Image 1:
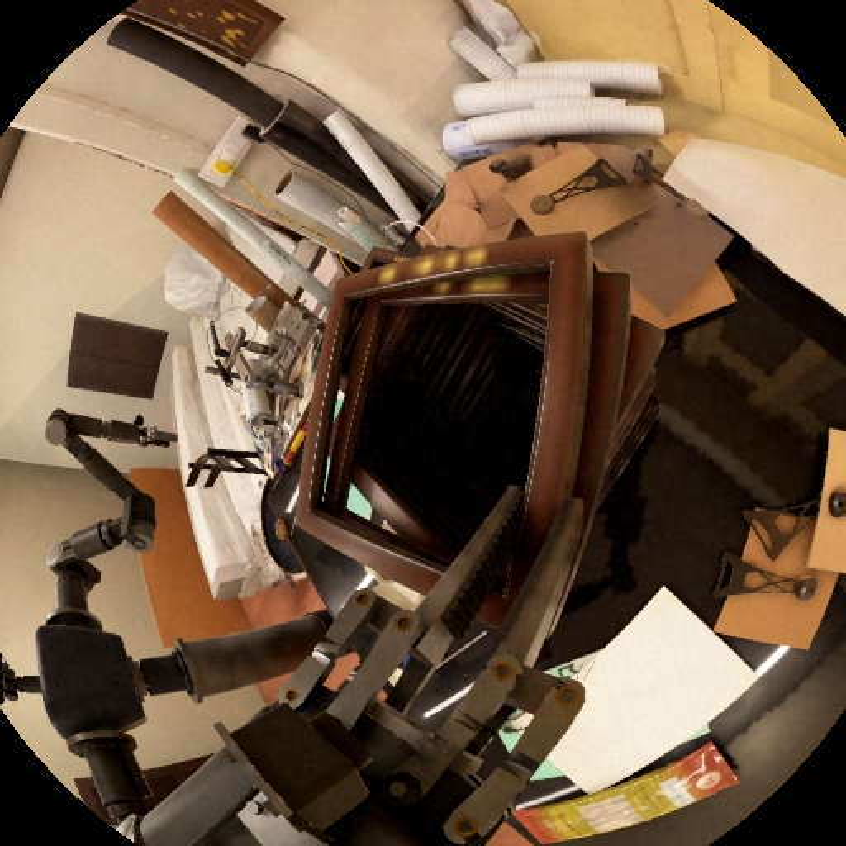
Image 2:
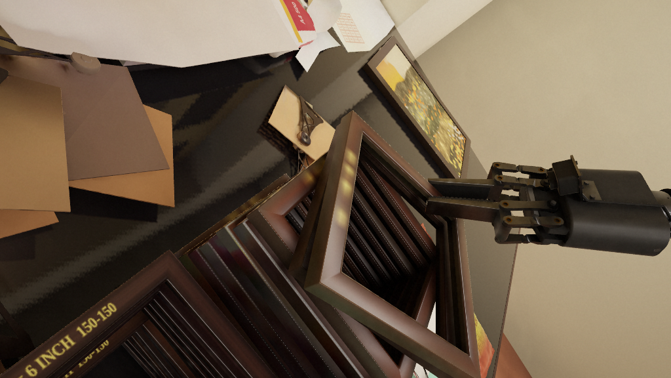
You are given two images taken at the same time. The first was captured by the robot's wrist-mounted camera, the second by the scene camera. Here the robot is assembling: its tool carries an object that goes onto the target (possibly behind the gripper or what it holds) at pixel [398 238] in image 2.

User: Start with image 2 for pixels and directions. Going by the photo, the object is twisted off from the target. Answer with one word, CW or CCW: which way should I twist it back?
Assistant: CW

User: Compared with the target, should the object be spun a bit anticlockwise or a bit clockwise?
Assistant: clockwise

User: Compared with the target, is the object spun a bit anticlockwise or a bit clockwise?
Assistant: anticlockwise

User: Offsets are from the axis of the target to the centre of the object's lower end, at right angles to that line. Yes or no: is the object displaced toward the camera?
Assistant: Yes

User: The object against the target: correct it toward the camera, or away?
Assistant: away

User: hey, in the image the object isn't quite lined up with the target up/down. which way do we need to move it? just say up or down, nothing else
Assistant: up

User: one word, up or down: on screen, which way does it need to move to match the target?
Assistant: up
